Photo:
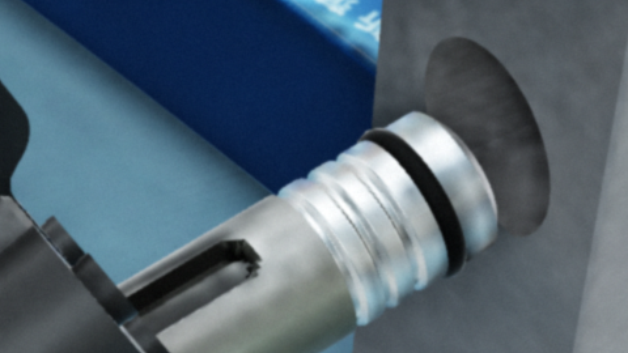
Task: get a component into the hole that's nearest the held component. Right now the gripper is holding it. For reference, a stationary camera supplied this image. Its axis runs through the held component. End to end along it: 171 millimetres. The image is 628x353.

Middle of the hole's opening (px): (485, 137)
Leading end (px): (461, 173)
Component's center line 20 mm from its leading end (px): (312, 263)
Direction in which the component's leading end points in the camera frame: [0.78, -0.50, 0.38]
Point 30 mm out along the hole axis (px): (254, 238)
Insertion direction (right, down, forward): [0.78, -0.37, 0.51]
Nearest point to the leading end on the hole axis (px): (463, 147)
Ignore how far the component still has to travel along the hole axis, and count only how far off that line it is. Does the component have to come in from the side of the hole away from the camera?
Yes
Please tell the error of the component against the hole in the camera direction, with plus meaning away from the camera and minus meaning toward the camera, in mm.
+3 mm
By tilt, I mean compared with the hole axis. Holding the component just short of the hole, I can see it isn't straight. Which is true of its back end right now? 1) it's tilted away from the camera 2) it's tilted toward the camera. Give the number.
1
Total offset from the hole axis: 4 mm
